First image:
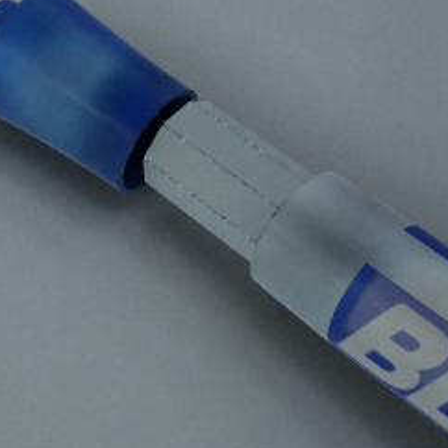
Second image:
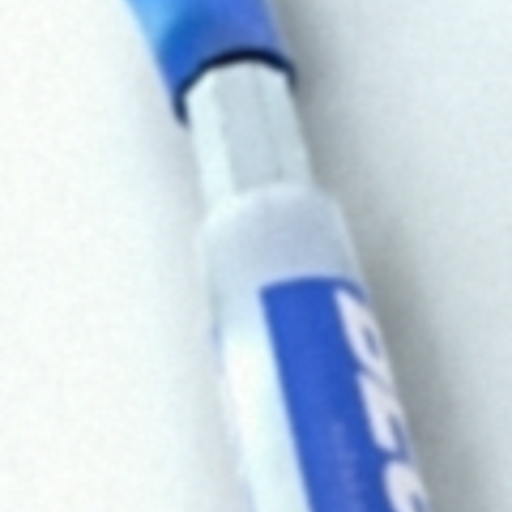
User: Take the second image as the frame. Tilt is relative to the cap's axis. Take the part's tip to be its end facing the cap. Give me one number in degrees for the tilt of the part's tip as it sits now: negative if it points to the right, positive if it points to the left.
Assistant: -6°
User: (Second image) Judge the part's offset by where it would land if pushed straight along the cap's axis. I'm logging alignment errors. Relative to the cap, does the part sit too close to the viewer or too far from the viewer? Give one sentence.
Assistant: It sits too close to the viewer.
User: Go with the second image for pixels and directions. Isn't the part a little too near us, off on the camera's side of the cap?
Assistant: Yes
